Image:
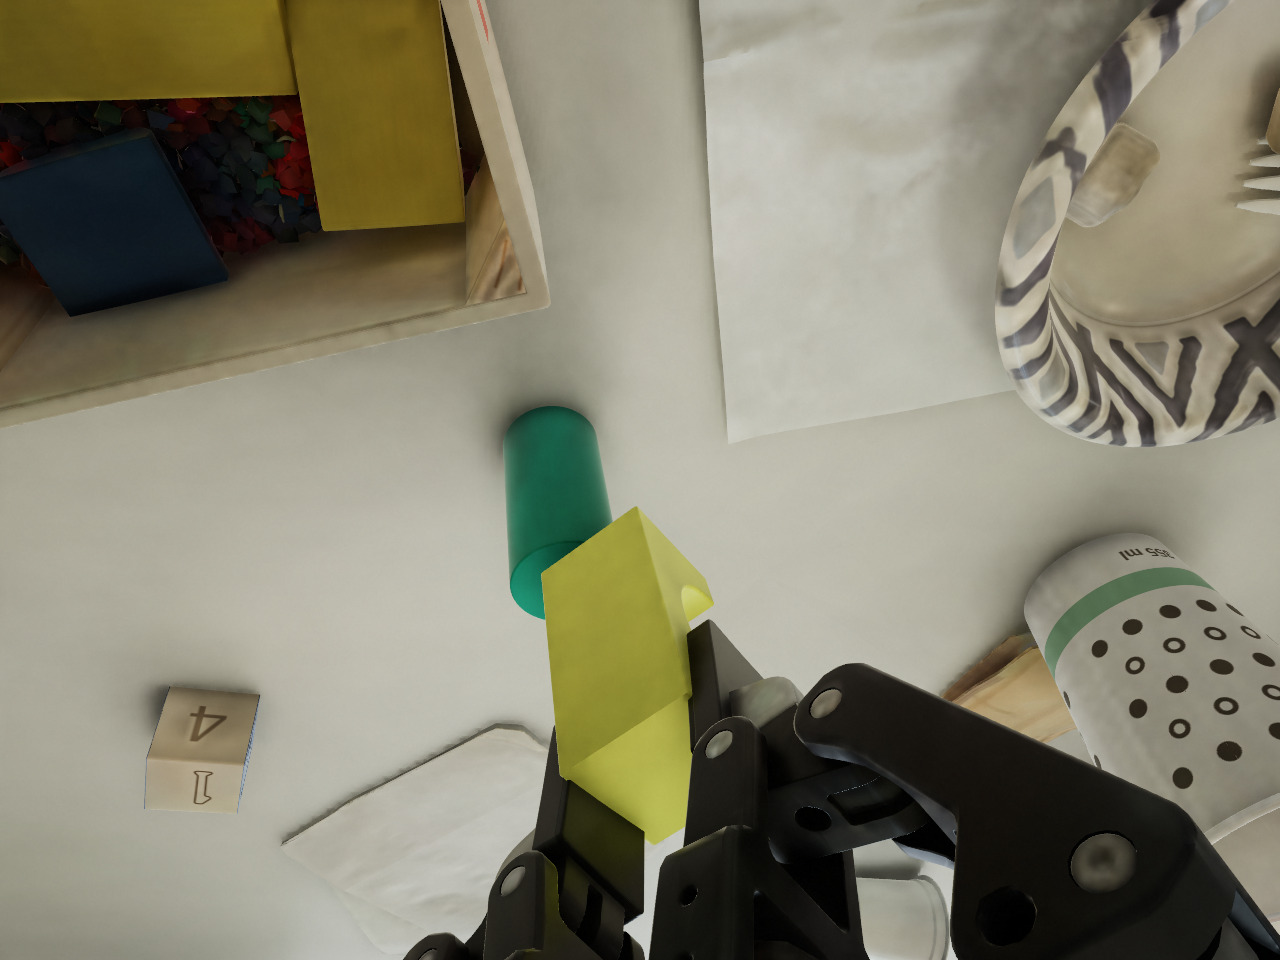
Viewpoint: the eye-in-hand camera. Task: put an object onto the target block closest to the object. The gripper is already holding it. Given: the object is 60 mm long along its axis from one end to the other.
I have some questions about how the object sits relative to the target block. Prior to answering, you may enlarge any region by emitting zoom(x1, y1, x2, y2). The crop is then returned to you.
zoom(390, 420, 920, 950)
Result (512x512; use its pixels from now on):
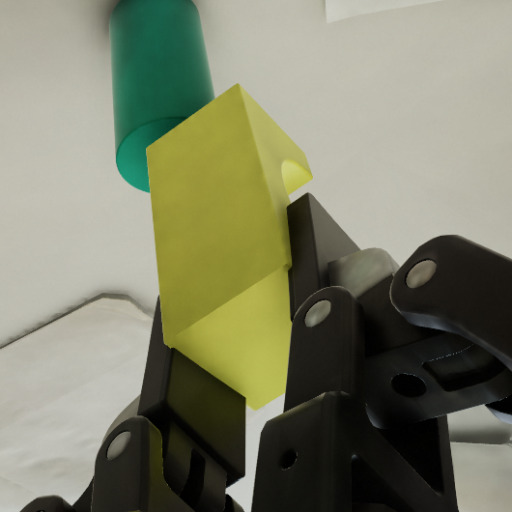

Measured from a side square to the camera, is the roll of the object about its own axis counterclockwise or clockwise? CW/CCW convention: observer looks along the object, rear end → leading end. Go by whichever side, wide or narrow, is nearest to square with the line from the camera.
Counterclockwise

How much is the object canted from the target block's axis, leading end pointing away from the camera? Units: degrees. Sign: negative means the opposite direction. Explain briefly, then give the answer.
Leading end at (226, 151)
50 mm back along its center line: (260, 301)
If it were straight, that would be at (259, 321)
The difference has a component of 18.3 px toward the camera
At about 2.92 px/mm, that's 18.3 / 2.92 = 6.3 mm
Its rear end leans asin(6.3 / 50) = 7° that way, so its leading end points away from the camera
Answer: 7

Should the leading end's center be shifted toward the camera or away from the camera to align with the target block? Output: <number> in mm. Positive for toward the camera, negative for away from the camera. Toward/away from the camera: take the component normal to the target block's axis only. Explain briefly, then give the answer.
Leading end at (226, 151), target block at (171, 158)
Gap along the axis ≈ 8.0 mm
Pushed straight on, it lands at (222, 129)
Its miss has a component of 20.4 px toward the camera
Scale that way ≈ 2.78 px/mm
Offset = 20.4 / 2.78 = 7.3 mm
Answer: -7.3
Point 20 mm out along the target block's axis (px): (177, 216)
